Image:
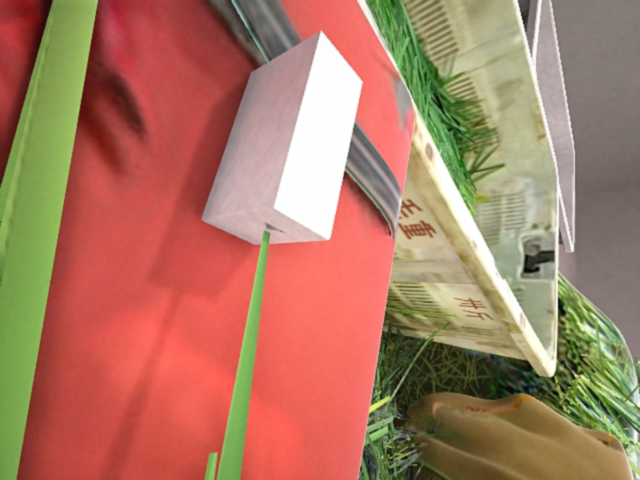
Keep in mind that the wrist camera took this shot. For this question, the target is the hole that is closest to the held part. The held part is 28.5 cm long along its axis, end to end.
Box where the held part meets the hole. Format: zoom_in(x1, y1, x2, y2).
zoom_in(180, 190, 360, 370)
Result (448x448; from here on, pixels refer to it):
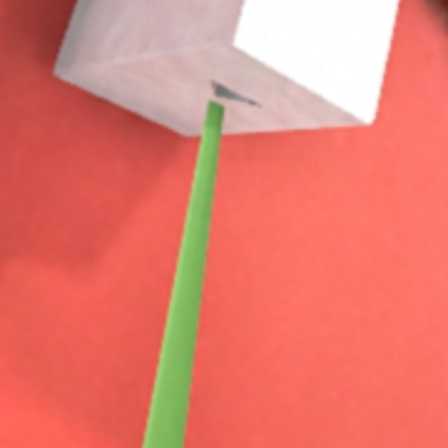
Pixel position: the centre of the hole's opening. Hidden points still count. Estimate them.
(225, 94)
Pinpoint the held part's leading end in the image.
(215, 103)
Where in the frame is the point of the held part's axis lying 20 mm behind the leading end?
(178, 330)
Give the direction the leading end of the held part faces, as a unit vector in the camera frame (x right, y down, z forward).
[0.09, -0.92, 0.38]
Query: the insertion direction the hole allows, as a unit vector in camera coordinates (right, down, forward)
[0.20, -0.93, 0.30]
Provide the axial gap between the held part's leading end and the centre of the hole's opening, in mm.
2.2 mm
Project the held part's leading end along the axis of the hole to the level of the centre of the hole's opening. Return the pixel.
(221, 80)
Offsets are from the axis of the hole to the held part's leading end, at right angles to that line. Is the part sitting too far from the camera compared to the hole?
No
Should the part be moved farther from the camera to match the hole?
Yes
